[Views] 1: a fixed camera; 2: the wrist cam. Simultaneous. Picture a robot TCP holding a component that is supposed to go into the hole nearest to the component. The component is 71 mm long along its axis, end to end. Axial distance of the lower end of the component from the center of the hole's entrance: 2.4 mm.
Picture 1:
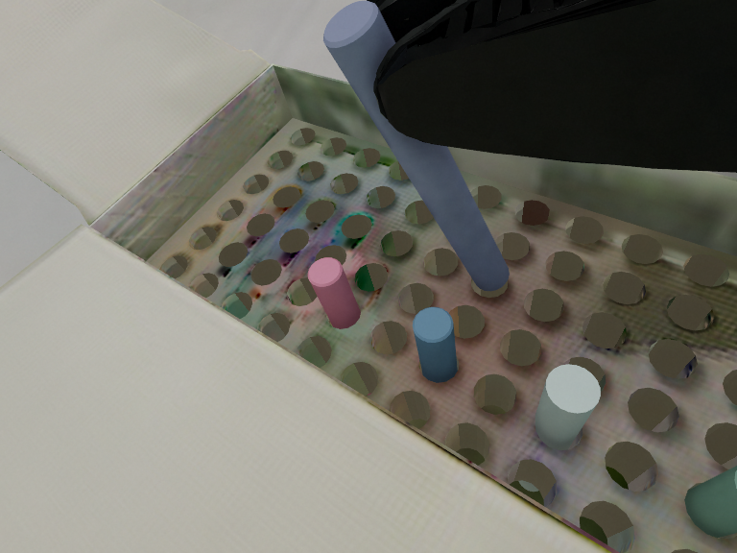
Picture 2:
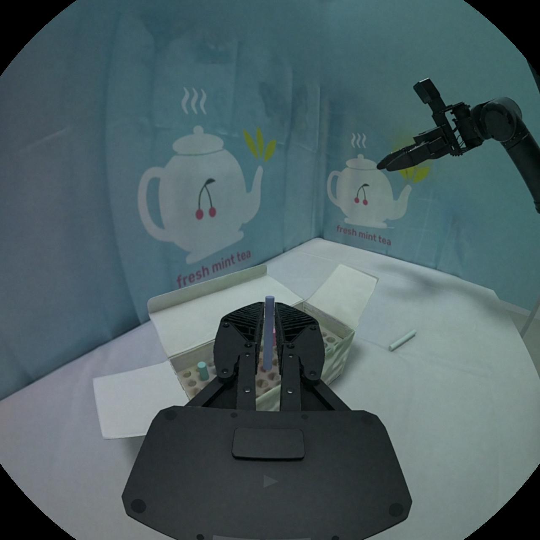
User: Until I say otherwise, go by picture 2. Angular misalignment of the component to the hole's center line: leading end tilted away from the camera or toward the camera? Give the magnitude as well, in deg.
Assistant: toward, 17.0°

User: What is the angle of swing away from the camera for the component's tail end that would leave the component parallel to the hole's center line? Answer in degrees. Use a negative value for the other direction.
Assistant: -17.0

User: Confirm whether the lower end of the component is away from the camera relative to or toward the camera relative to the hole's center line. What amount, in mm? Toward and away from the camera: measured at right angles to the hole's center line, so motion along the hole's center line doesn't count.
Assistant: toward, 0.5 mm

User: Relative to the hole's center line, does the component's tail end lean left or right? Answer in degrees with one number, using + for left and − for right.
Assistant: -0.7

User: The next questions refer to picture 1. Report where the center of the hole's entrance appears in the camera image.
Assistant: (489, 282)

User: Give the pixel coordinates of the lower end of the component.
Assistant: (491, 275)

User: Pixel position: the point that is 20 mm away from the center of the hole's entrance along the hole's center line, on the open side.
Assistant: (491, 229)

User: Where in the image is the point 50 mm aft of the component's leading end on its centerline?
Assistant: (411, 133)

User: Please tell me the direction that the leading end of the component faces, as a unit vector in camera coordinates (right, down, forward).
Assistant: [0.46, 0.45, 0.77]

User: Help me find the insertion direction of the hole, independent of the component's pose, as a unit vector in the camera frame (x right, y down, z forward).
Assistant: [0.18, 0.56, 0.81]

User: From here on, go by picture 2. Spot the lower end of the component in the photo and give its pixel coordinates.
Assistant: (267, 367)

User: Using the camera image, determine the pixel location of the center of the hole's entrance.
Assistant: (267, 368)

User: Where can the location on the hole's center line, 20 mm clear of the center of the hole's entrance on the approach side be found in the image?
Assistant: (267, 354)

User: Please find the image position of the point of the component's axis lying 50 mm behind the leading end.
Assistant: (269, 319)

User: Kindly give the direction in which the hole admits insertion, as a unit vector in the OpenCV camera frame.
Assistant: [-0.02, 0.90, 0.43]

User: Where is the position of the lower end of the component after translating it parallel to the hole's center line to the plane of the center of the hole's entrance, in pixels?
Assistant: (267, 369)

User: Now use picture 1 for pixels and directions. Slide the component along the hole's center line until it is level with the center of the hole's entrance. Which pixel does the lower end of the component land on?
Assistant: (490, 280)

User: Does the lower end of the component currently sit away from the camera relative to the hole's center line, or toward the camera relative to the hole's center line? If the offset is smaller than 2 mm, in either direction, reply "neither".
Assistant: neither

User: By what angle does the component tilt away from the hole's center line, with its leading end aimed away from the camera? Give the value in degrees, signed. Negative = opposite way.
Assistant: 7.3
